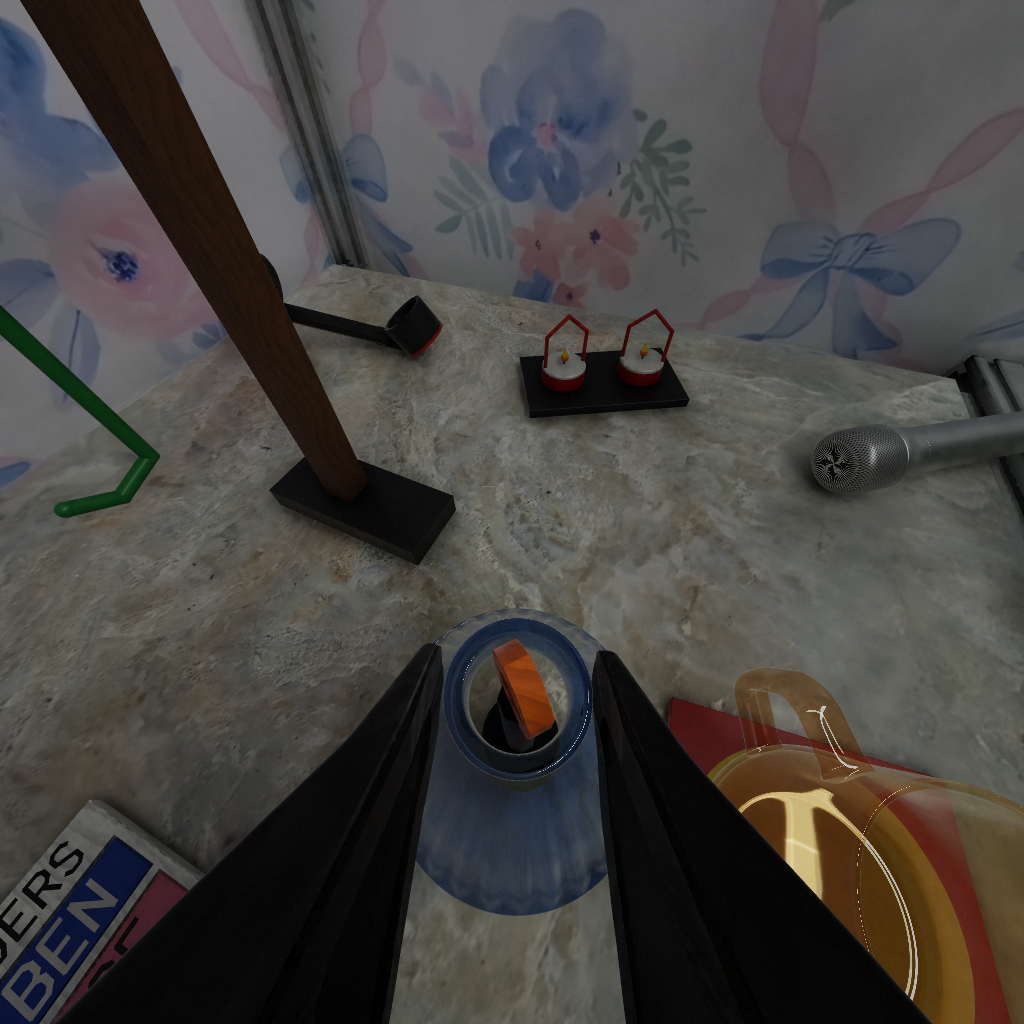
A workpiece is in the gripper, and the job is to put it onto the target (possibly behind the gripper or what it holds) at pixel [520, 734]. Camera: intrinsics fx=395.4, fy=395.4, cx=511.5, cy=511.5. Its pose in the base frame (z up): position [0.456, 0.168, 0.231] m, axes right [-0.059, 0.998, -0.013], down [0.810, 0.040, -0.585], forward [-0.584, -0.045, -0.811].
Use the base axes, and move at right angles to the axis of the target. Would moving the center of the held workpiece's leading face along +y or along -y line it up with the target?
+y
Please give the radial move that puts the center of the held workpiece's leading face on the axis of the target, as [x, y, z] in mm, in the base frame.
[-0.1, 1.6, 0.0]
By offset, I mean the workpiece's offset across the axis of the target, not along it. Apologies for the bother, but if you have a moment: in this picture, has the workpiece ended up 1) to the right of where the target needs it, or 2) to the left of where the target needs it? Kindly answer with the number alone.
2
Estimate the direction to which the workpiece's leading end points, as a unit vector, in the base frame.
[-0.01, -0.01, -1.00]
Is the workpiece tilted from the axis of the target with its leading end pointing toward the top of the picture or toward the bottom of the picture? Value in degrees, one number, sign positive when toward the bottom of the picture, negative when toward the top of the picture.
-1
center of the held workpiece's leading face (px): (516, 733)
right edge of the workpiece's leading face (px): (645, 733)
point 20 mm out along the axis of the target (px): (520, 726)
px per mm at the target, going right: 2.7
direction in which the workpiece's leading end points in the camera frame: [0.00, 0.57, 0.82]
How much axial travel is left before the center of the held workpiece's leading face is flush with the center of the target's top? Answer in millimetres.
Unclear when looking along the axis: roughly 0 to 7 mm. A side view would settle it.
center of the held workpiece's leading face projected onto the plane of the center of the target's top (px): (516, 734)
